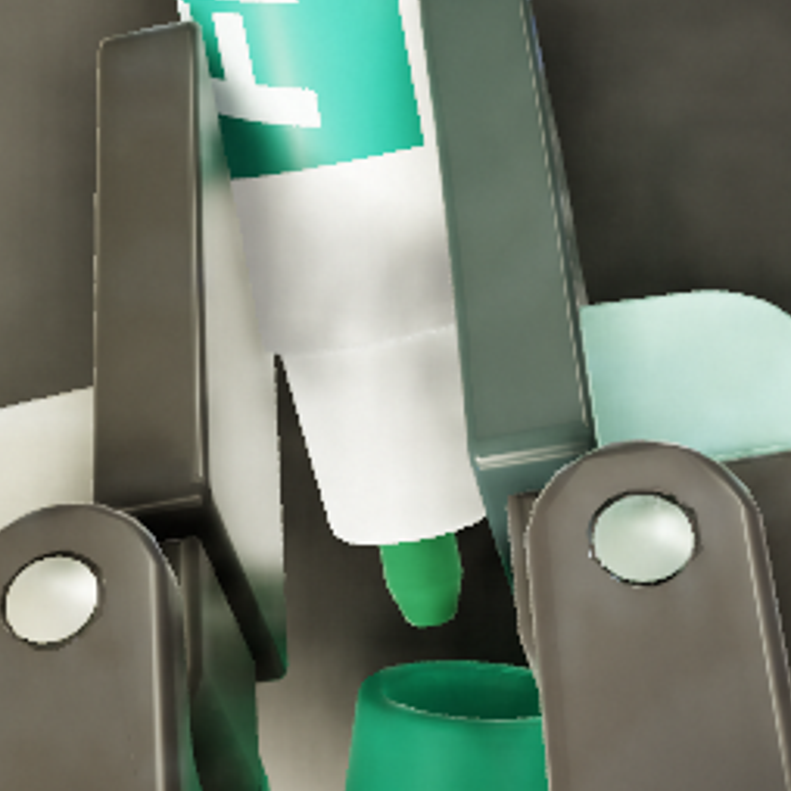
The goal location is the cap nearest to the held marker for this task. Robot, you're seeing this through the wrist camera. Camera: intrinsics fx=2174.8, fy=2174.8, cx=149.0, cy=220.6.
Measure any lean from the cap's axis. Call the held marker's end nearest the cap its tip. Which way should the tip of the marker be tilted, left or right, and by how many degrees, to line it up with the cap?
Left, 14 degrees
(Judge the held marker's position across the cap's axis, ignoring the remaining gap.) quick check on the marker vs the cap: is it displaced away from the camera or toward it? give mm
toward the camera, 2 mm
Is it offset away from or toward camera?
Toward
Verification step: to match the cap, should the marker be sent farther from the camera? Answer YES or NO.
YES
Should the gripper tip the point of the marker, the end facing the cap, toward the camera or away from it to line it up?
Toward the camera
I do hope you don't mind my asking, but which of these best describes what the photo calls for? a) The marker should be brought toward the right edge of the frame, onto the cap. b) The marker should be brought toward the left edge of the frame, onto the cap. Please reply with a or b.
a
